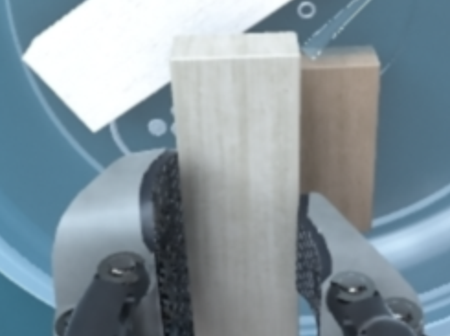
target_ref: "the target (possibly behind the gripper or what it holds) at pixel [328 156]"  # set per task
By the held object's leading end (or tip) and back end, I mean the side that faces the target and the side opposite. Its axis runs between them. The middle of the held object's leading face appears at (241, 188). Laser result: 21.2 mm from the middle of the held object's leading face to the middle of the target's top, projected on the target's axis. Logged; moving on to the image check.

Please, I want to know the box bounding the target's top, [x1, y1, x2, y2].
[277, 63, 382, 238]
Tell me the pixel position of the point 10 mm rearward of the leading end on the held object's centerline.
(241, 209)
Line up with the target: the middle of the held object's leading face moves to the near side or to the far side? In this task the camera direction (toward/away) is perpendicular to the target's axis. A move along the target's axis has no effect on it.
Far side
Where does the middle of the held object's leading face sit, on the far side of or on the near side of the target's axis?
Near side
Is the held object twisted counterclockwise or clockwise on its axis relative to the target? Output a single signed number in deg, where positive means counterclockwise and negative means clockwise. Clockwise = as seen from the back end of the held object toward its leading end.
-1
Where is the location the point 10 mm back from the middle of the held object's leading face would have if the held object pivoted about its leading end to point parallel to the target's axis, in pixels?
(241, 209)
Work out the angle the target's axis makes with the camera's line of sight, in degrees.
32°
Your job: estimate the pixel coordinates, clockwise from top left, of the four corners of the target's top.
(277, 67), (382, 63), (372, 233), (281, 238)
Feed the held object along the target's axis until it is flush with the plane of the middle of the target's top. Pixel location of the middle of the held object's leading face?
(240, 148)
